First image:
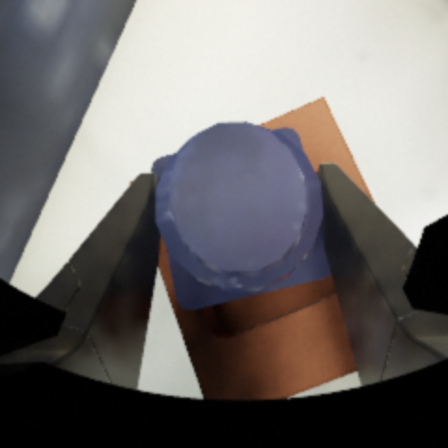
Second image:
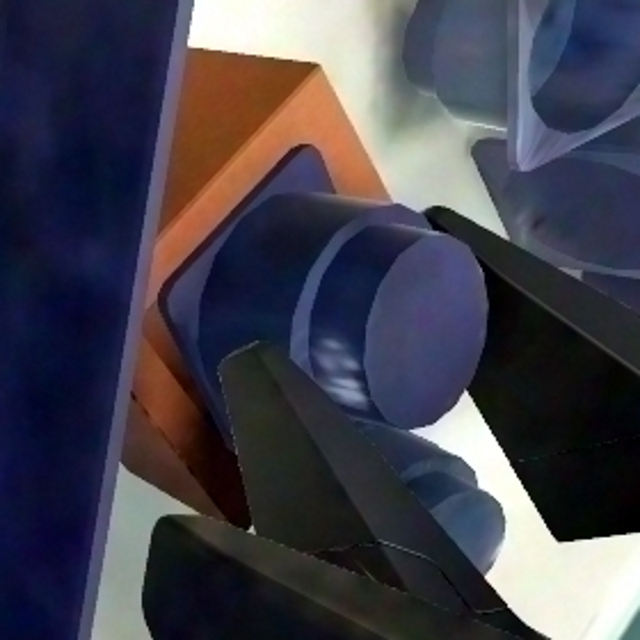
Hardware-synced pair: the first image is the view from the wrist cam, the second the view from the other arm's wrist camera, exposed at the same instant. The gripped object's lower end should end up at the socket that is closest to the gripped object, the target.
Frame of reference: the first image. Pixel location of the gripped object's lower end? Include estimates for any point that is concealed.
[240, 216]
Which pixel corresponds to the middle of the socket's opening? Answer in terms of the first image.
[258, 239]
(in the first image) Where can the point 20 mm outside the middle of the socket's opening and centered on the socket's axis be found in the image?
[248, 233]
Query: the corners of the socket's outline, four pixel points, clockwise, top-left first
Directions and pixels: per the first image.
[163, 199], [299, 140], [364, 284], [215, 343]
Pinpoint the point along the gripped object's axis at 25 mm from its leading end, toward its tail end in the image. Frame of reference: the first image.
[237, 197]
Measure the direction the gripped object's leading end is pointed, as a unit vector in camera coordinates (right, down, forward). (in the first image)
[0.06, 0.26, 0.96]
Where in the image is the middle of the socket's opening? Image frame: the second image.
[263, 309]
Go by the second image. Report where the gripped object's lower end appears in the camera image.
[267, 302]
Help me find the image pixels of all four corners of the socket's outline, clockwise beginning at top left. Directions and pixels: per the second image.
[297, 148], [382, 297], [232, 456], [133, 323]
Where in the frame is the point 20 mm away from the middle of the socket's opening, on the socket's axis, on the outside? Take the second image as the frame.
[355, 343]
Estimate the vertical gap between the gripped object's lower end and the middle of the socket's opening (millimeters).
6.0 mm
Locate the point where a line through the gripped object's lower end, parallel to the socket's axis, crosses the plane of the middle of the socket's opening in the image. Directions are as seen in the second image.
[242, 292]
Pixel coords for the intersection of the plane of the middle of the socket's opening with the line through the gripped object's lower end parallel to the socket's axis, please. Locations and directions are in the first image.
[243, 218]
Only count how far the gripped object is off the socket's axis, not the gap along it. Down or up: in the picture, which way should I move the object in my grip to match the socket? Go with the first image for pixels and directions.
down
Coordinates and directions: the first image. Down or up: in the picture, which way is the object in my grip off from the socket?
up
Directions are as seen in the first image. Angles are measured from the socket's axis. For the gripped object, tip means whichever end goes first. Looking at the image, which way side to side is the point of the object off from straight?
Left
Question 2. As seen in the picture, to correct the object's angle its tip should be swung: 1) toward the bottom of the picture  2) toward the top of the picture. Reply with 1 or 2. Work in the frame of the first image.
2
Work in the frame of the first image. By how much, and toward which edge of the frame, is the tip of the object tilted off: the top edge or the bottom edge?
3° toward the bottom edge
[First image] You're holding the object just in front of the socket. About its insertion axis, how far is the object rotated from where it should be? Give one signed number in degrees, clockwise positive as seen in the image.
+8°
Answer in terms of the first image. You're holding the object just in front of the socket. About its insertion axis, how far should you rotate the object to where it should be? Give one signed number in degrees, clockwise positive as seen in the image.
-8°
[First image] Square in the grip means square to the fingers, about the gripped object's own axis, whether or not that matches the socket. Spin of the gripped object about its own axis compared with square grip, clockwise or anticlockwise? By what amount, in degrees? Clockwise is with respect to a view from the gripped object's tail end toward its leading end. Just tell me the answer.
Anticlockwise, 11°
